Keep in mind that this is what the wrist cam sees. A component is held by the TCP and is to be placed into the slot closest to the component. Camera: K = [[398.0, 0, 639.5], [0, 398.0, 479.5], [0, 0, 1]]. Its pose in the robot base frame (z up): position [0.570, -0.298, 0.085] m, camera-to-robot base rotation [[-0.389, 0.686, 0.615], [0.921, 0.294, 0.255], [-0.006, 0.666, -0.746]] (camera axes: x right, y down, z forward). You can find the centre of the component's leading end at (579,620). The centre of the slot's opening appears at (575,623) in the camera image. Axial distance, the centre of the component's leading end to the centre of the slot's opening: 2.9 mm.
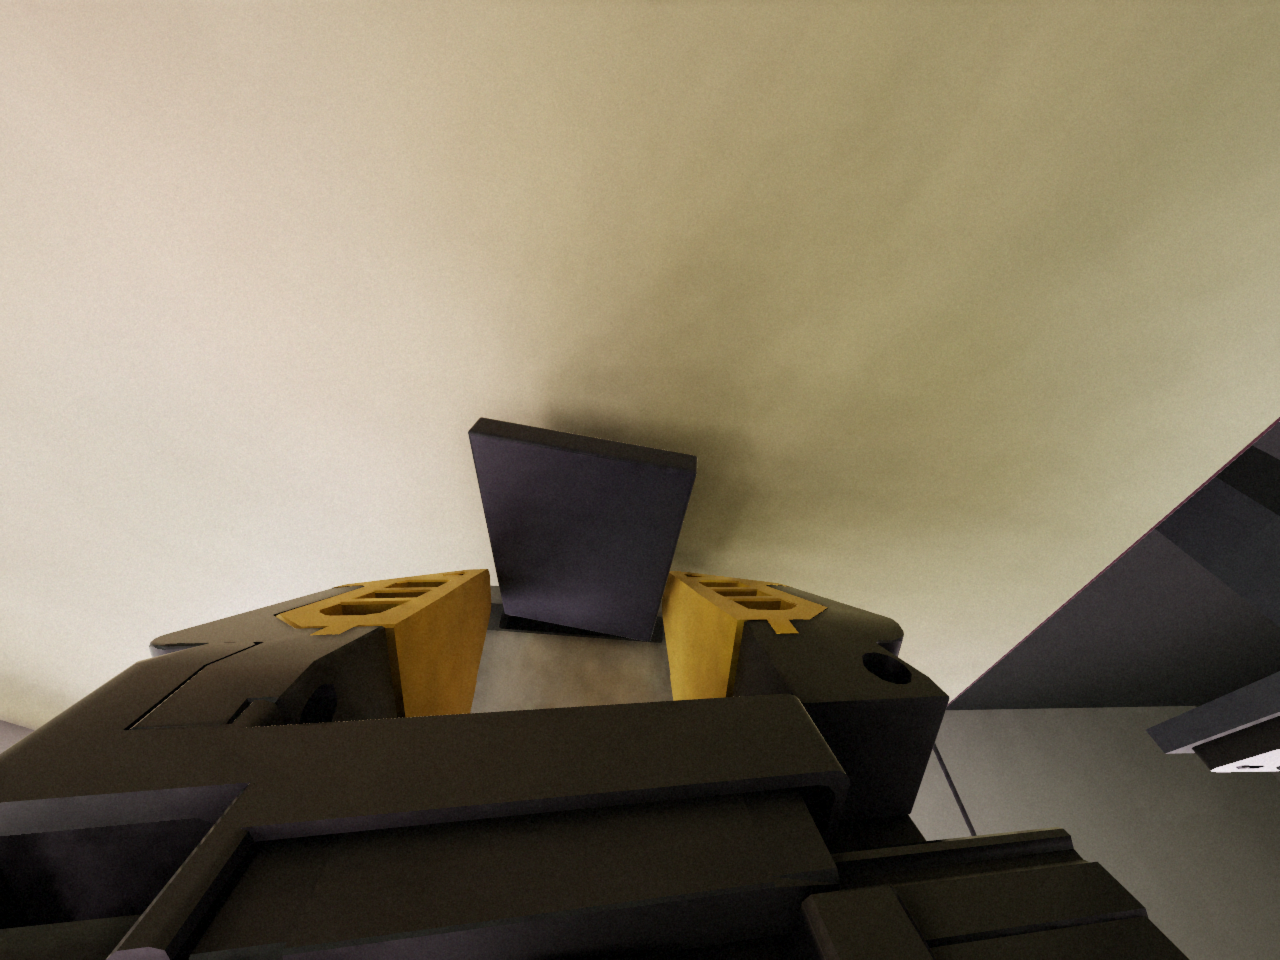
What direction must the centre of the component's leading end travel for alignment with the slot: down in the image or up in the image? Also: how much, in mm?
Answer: 0 mm
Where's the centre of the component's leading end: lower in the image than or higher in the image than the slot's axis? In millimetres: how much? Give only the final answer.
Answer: 0 mm
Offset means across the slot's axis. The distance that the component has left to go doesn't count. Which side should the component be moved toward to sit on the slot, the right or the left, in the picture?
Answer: left
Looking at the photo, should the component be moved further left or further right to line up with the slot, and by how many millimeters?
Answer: Further left, 1 mm
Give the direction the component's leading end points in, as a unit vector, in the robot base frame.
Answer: [0.96, 0.28, 0.01]
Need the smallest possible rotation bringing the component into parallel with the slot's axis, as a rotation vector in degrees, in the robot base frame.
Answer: [-4, 15, -1]
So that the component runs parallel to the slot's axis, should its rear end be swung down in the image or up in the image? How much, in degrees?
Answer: Down, 16 degrees
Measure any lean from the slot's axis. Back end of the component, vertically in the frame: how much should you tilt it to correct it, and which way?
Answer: 16°, down
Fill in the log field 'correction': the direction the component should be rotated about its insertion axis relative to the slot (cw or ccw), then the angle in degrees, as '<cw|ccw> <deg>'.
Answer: ccw 7
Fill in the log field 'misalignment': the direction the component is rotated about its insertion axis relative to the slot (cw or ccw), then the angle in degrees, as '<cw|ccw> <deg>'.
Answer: cw 7
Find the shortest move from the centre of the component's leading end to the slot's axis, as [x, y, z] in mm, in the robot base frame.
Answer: [0.3, -0.9, 0.3]
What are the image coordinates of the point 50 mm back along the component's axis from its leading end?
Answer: (582,513)
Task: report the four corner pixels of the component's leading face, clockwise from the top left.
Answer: (511,598), (652,625), (650,643), (503,614)
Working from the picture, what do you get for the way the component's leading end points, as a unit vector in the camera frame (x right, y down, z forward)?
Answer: [-0.12, 0.75, 0.66]
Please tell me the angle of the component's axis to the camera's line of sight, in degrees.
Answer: 29 degrees
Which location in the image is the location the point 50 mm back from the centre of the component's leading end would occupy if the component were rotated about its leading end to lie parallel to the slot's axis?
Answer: (580,563)
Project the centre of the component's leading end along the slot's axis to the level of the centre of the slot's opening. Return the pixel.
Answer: (579,622)
